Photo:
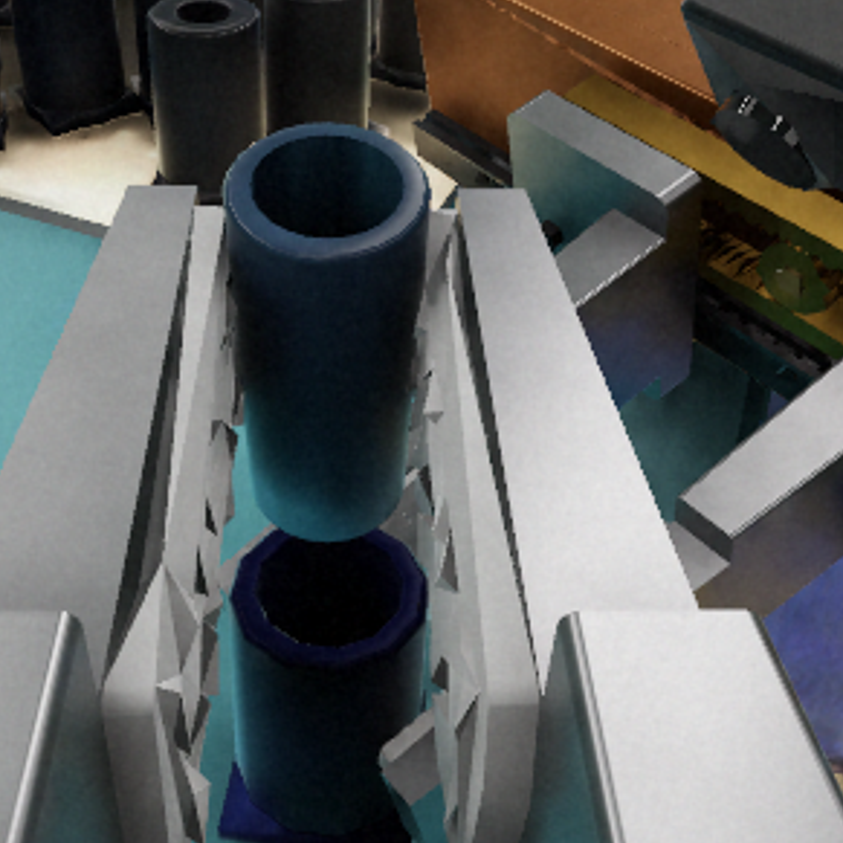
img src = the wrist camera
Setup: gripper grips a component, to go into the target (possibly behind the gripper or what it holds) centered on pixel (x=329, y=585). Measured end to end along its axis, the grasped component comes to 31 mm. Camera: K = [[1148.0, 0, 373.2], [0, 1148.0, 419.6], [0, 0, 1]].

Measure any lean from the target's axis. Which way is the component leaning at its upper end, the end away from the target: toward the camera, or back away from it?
Toward the camera
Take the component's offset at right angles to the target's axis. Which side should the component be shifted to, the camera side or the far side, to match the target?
The far side, 4 mm.
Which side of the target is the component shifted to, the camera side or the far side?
The camera side, 4 mm.
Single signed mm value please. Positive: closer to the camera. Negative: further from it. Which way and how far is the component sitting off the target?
4
